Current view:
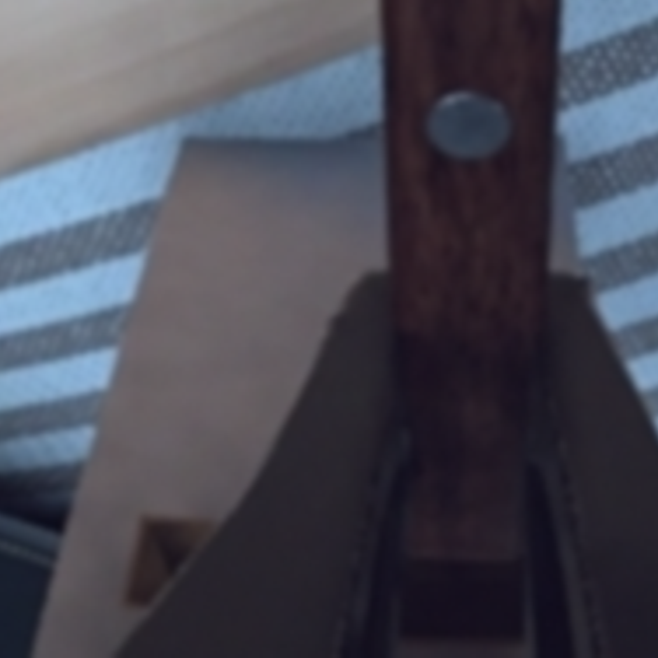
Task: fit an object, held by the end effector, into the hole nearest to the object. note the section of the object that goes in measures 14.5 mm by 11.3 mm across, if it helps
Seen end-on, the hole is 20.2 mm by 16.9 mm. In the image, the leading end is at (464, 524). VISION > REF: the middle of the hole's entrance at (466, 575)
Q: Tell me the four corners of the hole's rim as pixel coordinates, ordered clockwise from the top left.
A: (379, 515), (552, 512), (560, 635), (372, 638)
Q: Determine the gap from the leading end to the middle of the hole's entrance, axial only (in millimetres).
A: 7.4 mm
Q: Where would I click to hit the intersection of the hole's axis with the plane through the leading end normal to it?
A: (466, 545)
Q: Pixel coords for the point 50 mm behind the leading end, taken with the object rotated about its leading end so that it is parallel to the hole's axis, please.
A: (459, 208)
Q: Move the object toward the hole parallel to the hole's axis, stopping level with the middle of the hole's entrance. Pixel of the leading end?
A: (465, 555)
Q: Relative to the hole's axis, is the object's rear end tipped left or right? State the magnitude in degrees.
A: Right, 1°
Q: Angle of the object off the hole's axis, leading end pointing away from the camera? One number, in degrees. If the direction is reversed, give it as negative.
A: 0
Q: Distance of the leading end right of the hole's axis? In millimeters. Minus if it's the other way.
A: -0.1
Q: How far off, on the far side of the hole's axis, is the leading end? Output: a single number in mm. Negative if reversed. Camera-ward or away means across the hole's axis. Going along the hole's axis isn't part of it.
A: +2.7
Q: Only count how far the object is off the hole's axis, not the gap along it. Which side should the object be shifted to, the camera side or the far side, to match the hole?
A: The camera side, 2.7 mm.
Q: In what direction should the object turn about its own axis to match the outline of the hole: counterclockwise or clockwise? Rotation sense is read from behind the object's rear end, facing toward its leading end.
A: Counterclockwise
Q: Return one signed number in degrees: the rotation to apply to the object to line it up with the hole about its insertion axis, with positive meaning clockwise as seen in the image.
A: -3
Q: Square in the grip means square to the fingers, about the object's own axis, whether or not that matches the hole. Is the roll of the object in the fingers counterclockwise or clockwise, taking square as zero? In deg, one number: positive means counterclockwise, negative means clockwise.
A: -2
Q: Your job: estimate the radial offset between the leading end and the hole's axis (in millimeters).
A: 2.7 mm
